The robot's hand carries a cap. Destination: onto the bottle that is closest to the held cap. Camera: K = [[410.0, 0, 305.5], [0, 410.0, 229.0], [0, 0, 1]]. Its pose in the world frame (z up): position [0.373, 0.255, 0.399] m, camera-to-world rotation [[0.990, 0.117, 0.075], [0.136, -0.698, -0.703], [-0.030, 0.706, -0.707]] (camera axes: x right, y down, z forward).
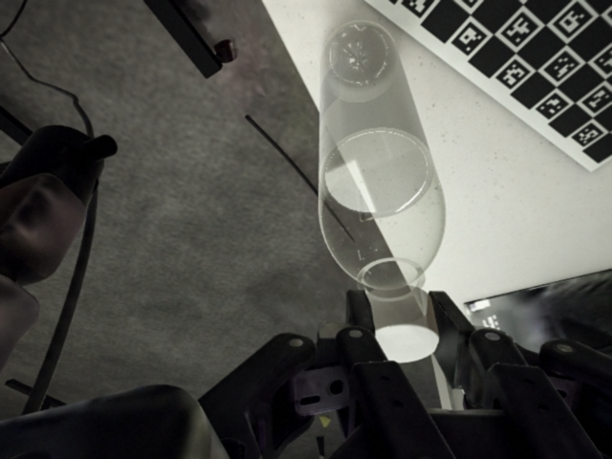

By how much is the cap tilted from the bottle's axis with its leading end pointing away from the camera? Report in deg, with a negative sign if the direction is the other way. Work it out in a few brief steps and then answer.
If it were straight, the cap would be seen about 56° from end-on
It's seen about 57° from end-on
Its rear end leans 57 - 56 = 1° farther from the camera, so its leading end points closer to the camera
Final answer: -1
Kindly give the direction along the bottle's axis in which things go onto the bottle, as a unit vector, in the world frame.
[0.00, 0.00, -1.00]
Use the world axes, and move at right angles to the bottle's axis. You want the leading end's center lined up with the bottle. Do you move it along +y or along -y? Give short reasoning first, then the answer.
Move right ≈ -0.3 mm, along [0.93, 0.36, 0.00]
Move farther from the camera ≈ 19.6 mm, along [0.36, -0.93, 0.00]
y: -0.3 × 0.36 + 19.6 × -0.93 = -18.3 mm
Final answer: -y
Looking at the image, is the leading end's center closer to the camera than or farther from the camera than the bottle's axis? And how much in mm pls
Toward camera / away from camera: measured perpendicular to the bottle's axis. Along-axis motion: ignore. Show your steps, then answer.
Leading end at [395, 306], bottle at [390, 282]
Gap along the axis ≈ 26.9 mm
Pushed straight on, it lands at [387, 256]
Its miss has a component of 26.2 px closer to the camera
Scale that way ≈ 1.33 px/mm
Offset = 26.2 / 1.33 = 19.7 mm
Final answer: 19.7 mm closer
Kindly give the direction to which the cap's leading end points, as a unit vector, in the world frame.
[0.00, 0.01, -1.00]
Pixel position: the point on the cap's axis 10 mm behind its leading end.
[398, 327]
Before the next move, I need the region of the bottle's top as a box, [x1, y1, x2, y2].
[357, 260, 425, 302]
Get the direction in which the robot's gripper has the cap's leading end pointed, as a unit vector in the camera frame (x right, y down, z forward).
[0.03, -0.71, 0.70]
